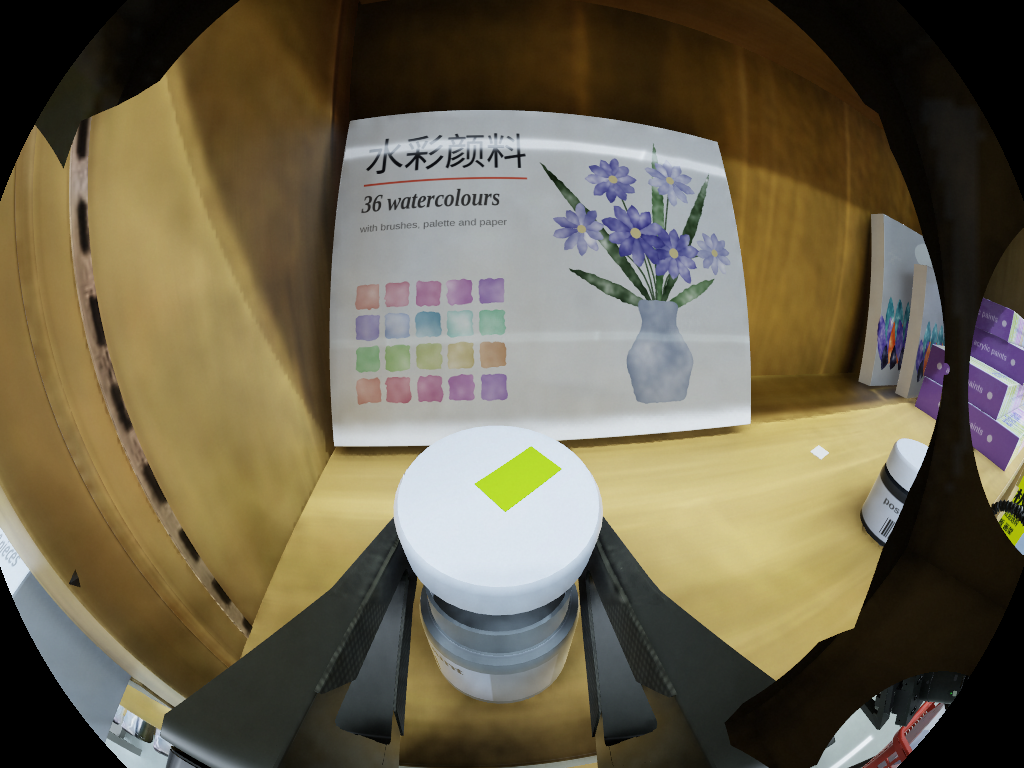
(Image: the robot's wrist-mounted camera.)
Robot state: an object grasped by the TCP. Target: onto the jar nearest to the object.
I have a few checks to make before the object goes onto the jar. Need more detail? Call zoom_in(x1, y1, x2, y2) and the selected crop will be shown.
zoom_in(370, 410, 650, 690)
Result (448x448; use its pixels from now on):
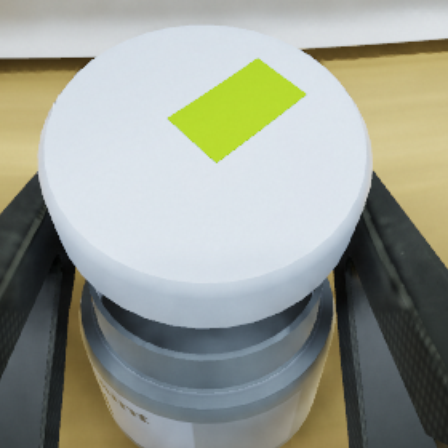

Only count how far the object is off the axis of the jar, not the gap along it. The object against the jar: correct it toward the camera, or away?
toward the camera

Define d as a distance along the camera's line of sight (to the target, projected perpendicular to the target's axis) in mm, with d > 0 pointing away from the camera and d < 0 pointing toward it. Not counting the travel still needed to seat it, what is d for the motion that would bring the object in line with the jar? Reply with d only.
-0.7

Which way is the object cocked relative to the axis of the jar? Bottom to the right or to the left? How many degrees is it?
left, 1°

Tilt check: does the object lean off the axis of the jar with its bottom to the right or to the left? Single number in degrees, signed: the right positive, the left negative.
-1

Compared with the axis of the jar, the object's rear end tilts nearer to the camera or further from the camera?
nearer

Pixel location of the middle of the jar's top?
x=205, y=257

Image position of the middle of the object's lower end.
x=204, y=187

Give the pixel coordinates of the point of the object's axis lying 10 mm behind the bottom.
x=205, y=150

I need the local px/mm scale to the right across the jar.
5.9

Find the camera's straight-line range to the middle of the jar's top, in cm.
10.6 cm

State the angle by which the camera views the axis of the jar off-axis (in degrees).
38°

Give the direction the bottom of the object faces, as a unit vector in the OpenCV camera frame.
[-0.03, 0.81, 0.59]

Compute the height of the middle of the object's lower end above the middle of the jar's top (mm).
17.0 mm

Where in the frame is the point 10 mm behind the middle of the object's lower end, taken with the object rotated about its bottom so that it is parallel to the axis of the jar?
x=203, y=139

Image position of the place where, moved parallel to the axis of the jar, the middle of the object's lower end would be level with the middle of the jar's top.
x=206, y=254
